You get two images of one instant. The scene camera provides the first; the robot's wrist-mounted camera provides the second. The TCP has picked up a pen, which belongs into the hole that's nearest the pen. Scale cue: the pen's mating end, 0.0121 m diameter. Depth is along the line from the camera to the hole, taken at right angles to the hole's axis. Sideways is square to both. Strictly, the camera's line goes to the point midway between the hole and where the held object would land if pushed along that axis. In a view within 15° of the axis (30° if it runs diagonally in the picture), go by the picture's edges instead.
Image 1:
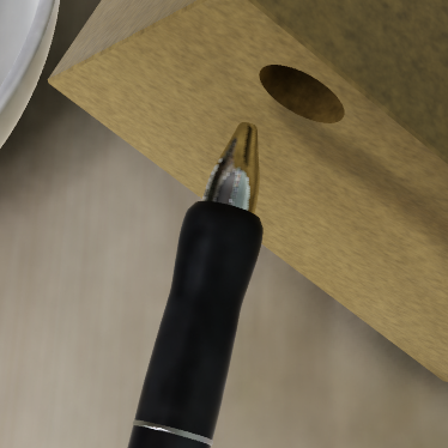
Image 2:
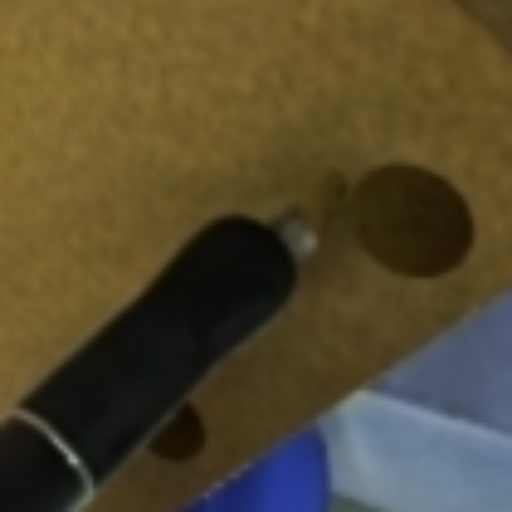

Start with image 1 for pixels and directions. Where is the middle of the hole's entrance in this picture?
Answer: (301, 94)
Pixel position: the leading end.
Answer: (248, 125)
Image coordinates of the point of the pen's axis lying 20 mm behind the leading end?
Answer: (217, 251)
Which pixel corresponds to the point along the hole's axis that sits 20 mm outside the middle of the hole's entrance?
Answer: (237, 205)
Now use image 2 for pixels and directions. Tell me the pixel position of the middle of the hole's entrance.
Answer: (408, 221)
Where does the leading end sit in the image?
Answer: (338, 176)
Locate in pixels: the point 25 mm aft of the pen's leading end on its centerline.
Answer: (190, 318)
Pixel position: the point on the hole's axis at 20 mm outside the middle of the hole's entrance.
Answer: (324, 308)
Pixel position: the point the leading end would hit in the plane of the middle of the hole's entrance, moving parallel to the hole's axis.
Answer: (360, 156)
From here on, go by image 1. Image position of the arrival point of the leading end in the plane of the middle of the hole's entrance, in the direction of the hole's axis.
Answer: (264, 97)
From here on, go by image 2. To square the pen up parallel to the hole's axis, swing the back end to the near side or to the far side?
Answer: Near side
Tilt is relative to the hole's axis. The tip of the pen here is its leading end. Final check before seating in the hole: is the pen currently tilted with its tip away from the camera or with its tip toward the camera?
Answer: It is tilted with its tip 16° toward the camera.
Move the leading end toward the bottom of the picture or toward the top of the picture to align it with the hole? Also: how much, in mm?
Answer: 8.8 mm down
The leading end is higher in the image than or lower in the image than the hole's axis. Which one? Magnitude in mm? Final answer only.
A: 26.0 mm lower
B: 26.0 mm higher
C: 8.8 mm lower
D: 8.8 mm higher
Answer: D
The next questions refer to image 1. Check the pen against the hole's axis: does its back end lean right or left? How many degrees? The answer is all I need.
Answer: 16° right
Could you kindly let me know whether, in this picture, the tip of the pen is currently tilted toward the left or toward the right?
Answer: The tip is tilted toward the left.
